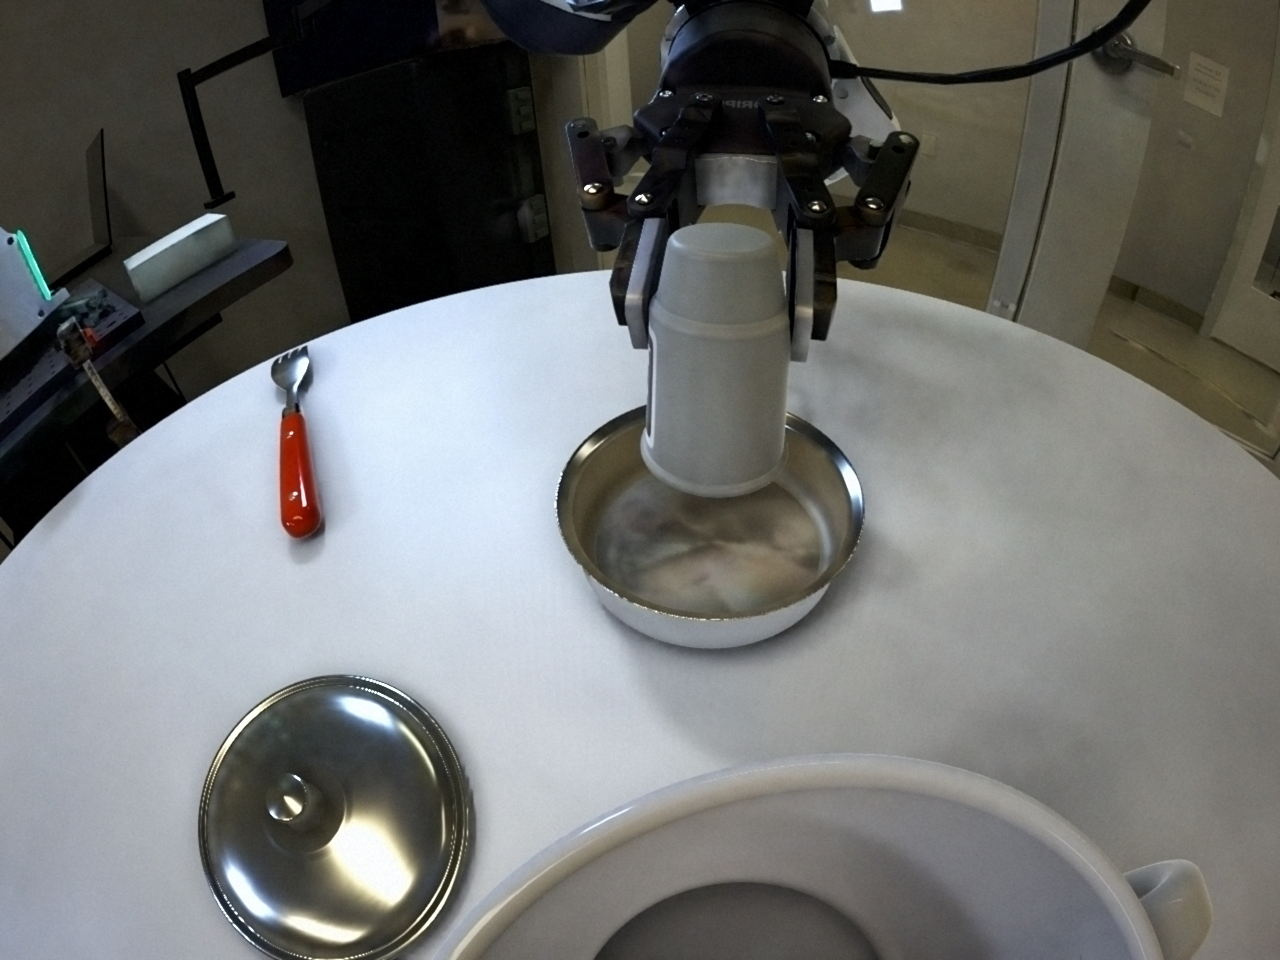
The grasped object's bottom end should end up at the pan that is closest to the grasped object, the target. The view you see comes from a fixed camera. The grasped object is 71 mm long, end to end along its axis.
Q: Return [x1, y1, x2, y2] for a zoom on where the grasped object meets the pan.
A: [320, 160, 960, 800]
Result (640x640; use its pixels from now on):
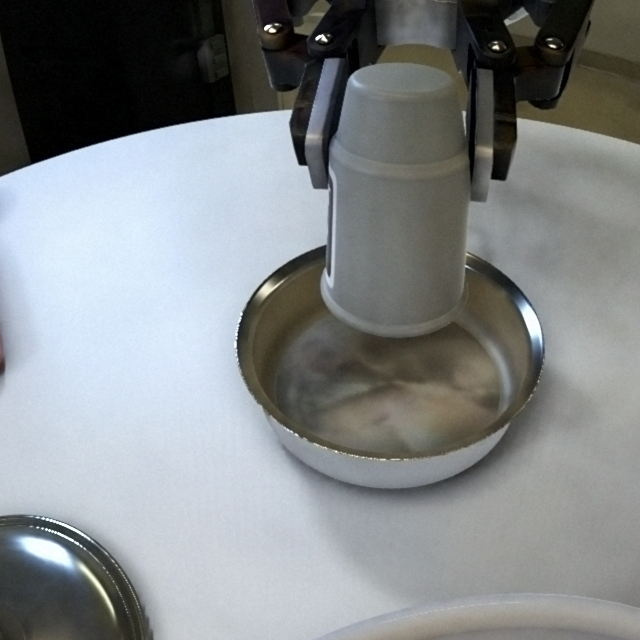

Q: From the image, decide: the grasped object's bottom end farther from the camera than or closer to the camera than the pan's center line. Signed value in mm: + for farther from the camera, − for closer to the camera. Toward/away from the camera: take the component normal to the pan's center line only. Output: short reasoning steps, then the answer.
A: Bottom at (394, 290), pan at (391, 327)
Gap along the axis ≈ 8.4 mm
Pushed straight in, it lands at (393, 310)
Its miss has a component of 17.1 px farther from the camera
Scale that way ≈ 2.15 px/mm
Offset = 17.1 / 2.15 = 8.0 mm
Answer: 8.0

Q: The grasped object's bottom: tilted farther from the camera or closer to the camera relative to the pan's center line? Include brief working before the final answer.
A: Bottom at (394, 290)
50 mm back along its center line: (401, 146)
If it were straight, that would be at (398, 148)
The difference has a component of 2.9 px farther from the camera
At about 1.67 px/mm, that's 2.9 / 1.67 = 1.7 mm
Its top leans asin(1.7 / 50) = 2° that way, so its bottom points closer to the camera
Answer: Closer

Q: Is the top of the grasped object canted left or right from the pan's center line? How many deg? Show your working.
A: Bottom at (394, 290)
50 mm back along its center line: (401, 146)
If it were straight, that would be at (398, 148)
The difference has a component of 3.4 px right
At about 3.75 px/mm, that's 3.4 / 3.75 = 0.9 mm
Its top leans asin(0.9 / 50) = 1° that way, so its bottom points left
Answer: Right, 1°
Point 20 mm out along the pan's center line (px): (392, 278)
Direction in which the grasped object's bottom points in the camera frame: [0.03, 0.74, 0.67]
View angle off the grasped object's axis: 51°
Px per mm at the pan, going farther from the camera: 2.2
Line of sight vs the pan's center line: 45°
